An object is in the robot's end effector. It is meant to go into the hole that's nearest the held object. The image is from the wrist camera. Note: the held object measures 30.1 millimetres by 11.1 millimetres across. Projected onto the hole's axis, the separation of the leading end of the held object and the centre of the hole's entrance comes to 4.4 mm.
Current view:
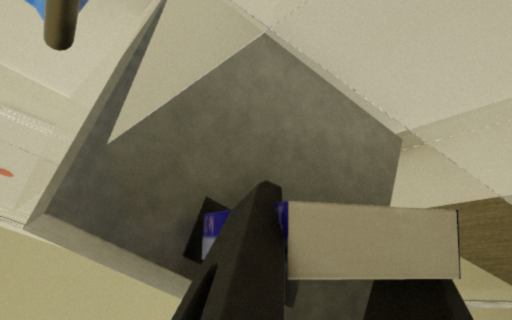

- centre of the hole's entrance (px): (250, 254)
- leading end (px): (260, 238)
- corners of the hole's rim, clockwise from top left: (206, 195), (307, 252), (292, 309), (182, 255)
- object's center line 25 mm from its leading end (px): (301, 239)
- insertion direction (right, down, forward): [-0.55, 0.23, 0.80]
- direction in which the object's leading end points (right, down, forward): [-0.33, 0.14, 0.93]
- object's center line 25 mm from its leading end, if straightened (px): (325, 226)
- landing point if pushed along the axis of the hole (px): (250, 239)
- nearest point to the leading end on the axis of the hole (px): (260, 252)
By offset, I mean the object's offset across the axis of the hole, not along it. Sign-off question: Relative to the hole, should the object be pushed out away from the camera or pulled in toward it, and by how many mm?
In toward the camera, 0.7 mm
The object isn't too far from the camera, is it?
Yes, it is.
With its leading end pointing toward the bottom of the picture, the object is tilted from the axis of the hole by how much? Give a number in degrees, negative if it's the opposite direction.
-4
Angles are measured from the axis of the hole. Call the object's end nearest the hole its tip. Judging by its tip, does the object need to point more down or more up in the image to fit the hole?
down
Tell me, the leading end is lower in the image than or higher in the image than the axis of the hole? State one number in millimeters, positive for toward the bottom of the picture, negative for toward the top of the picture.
-3.7
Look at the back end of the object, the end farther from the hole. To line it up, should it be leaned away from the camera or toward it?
Away
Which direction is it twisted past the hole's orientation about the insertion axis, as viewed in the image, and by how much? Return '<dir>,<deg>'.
counterclockwise,23
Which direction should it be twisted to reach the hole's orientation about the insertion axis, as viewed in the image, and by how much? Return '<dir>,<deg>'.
clockwise,23
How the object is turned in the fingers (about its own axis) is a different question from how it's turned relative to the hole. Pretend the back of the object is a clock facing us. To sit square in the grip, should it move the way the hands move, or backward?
It should move the way the hands move, 18°.
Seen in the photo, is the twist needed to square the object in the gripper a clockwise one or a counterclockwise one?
It's a clockwise twist.
